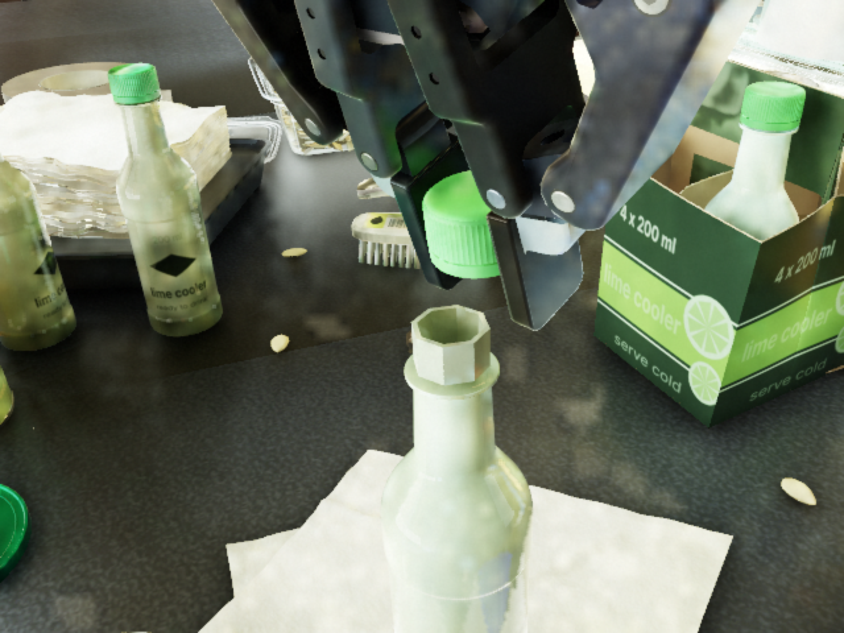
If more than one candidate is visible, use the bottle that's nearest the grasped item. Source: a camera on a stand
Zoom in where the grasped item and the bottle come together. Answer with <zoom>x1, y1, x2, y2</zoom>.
<zoom>340, 120, 590, 370</zoom>
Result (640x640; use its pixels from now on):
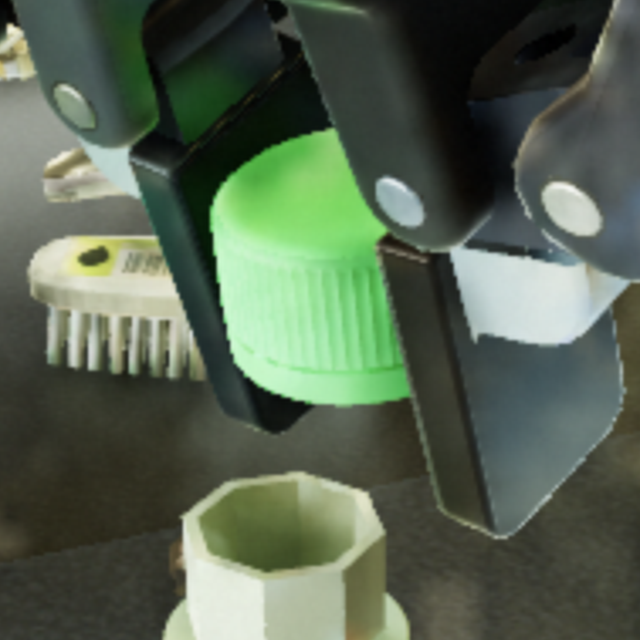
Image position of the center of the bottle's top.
x=281, y=523
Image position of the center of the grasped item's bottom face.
x=365, y=329
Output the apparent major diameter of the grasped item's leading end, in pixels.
272 px
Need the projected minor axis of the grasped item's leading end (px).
144 px
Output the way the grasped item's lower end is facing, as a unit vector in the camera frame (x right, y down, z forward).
[0.14, 0.79, 0.59]
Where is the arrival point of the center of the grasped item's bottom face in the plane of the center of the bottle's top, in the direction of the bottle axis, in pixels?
x=364, y=532
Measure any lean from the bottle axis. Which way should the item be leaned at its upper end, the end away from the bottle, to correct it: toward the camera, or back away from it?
Back away from it
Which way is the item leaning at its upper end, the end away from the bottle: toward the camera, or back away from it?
Toward the camera
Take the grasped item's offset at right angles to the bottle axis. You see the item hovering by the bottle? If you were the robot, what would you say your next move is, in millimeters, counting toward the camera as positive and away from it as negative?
-2 mm
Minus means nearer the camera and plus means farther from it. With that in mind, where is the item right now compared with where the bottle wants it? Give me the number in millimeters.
-2 mm
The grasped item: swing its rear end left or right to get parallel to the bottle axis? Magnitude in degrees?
right, 6 degrees
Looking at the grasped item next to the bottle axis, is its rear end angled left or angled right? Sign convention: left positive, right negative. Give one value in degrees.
6
